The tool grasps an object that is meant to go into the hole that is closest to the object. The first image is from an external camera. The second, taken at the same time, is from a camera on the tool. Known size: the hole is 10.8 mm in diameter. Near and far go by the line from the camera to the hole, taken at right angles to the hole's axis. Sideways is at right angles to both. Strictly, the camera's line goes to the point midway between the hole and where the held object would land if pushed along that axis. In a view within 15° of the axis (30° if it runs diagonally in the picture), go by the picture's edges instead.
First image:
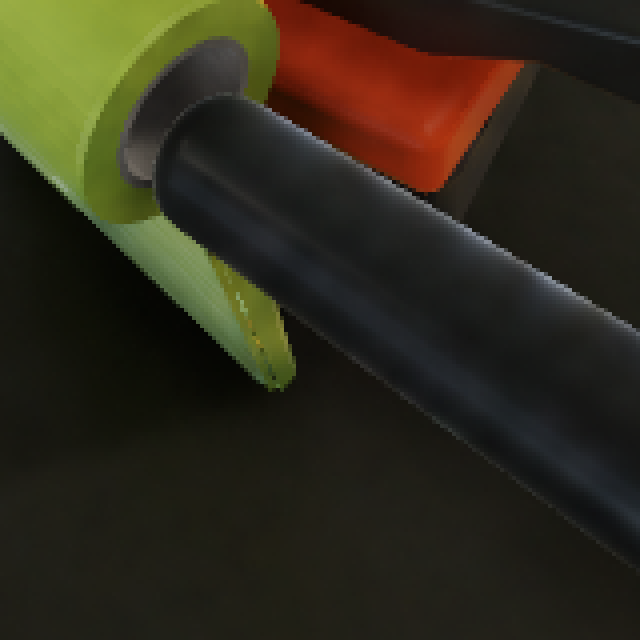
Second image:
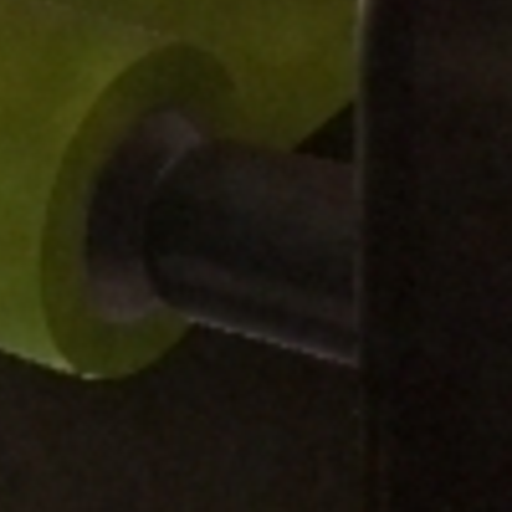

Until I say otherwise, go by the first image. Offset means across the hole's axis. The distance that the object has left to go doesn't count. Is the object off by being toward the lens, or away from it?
Away from the lens, 1.4 mm.
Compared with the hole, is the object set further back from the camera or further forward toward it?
Further back
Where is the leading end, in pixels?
[184, 142]
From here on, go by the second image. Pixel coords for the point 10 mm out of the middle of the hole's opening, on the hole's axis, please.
[300, 259]
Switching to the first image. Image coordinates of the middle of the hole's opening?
[185, 114]
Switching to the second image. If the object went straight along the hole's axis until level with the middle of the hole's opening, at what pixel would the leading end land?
[167, 216]
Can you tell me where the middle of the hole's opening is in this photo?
[147, 211]
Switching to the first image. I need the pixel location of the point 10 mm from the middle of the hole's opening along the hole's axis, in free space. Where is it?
[302, 207]
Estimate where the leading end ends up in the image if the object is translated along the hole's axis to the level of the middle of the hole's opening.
[178, 138]
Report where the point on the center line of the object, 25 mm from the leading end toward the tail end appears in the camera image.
[550, 389]
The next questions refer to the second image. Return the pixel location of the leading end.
[175, 218]
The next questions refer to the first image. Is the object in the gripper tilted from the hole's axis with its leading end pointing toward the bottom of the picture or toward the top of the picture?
Down
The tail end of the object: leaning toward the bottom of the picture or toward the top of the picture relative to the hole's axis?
Up
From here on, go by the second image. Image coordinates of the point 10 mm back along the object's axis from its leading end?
[322, 257]
